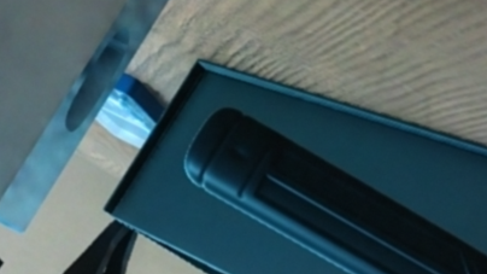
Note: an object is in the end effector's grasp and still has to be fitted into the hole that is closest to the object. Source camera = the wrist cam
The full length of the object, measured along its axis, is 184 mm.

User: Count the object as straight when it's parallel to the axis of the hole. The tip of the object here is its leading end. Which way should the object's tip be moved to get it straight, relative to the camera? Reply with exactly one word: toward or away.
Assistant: toward
